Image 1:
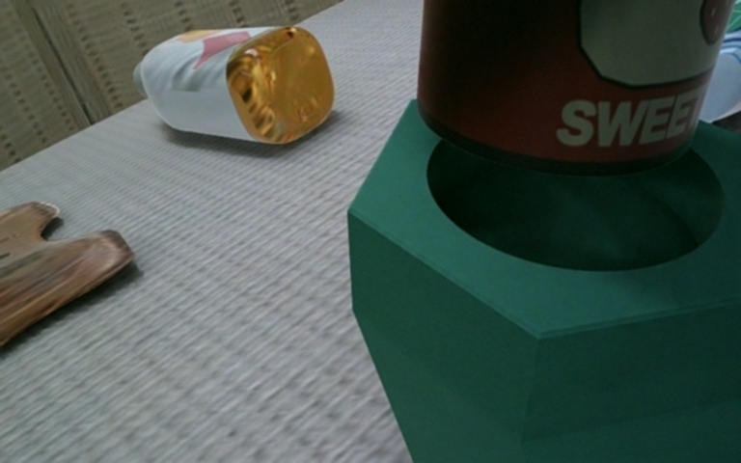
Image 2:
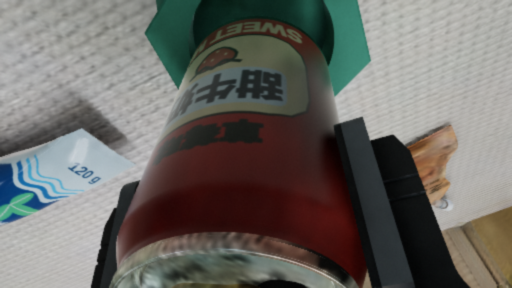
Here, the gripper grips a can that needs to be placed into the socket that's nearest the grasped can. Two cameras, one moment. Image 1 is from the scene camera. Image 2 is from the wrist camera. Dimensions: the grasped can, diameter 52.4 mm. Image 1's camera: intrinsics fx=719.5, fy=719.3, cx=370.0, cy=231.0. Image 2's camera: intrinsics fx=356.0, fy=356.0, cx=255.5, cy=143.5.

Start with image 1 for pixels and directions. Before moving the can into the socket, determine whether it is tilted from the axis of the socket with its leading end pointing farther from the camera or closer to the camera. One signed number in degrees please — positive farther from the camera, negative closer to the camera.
-6
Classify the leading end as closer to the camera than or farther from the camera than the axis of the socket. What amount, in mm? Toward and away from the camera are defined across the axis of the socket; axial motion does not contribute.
10 mm farther
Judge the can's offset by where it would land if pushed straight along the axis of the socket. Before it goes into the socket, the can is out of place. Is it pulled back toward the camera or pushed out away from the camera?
Pushed out
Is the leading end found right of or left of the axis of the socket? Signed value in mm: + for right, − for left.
-6
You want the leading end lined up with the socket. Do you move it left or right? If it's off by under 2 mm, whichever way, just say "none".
Right
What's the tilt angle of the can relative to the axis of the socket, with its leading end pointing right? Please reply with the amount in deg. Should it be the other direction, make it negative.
-2
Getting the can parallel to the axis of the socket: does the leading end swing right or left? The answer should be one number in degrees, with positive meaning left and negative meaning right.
-2
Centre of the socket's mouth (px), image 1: (570, 175)
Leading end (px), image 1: (549, 114)
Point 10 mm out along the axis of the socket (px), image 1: (578, 129)
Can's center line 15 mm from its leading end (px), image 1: (563, 38)
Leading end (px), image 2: (258, 84)
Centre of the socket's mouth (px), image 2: (261, 48)
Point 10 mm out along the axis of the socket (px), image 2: (263, 58)
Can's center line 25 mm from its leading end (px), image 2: (254, 123)
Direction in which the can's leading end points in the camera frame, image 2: [0.06, -0.64, 0.76]
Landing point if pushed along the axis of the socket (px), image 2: (258, 76)
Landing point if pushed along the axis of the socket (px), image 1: (545, 144)
